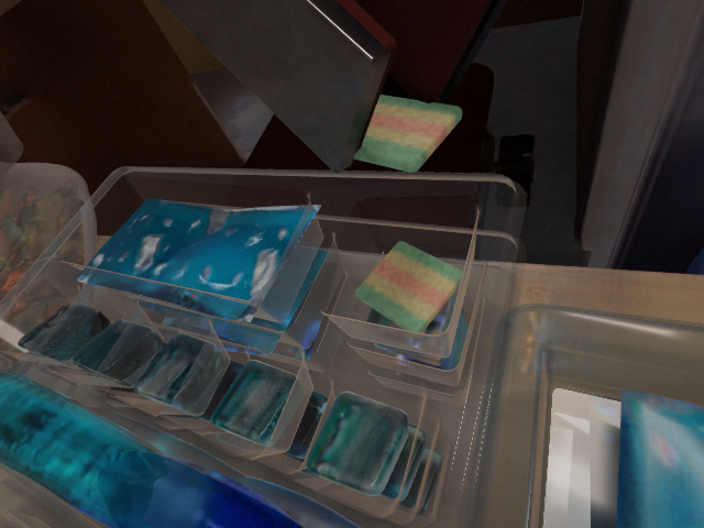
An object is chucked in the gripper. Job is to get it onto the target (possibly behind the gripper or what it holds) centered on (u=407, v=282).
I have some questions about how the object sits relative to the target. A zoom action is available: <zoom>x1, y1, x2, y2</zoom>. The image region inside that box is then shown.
<zoom>190, 0, 610, 420</zoom>
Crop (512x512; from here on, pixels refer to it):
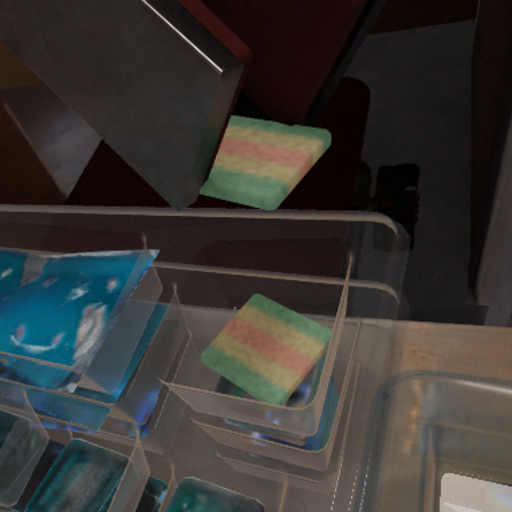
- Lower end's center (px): (244, 165)
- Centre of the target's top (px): (264, 343)
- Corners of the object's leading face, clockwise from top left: (154, 185), (220, 127), (332, 145), (274, 214)
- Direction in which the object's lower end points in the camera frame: [0.13, 0.68, 0.72]
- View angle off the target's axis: 34 degrees
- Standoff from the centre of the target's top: 38.0 mm
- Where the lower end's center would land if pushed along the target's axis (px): (280, 303)
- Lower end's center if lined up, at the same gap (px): (219, 213)
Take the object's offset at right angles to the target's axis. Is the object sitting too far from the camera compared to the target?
Yes
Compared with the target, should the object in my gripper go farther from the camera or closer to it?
It should go closer to the camera.
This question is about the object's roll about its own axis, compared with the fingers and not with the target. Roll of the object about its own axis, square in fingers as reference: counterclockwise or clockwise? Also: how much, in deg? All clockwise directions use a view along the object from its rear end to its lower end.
Counterclockwise, 13 degrees
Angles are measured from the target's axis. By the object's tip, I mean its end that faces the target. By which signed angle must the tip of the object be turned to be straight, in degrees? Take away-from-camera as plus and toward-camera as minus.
+6°
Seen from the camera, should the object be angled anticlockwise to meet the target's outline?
No
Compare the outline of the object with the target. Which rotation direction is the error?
Counterclockwise
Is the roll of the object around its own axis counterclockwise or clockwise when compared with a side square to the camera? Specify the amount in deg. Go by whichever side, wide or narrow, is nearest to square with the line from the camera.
Clockwise, 31 degrees
